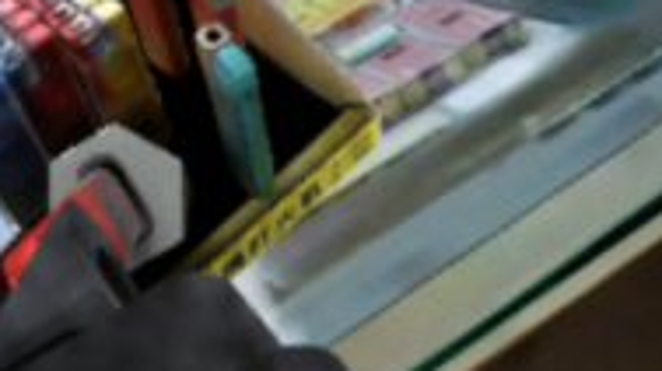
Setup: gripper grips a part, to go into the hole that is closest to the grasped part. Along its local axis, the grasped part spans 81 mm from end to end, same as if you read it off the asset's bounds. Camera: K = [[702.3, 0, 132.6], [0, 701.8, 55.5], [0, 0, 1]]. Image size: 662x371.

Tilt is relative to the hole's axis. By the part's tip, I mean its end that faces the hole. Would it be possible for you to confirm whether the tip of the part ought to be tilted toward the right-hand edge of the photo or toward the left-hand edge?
It ought to be tilted toward the left-hand edge.
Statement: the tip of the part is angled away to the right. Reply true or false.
true
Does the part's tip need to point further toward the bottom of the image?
Yes
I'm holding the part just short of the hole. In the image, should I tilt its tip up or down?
Down
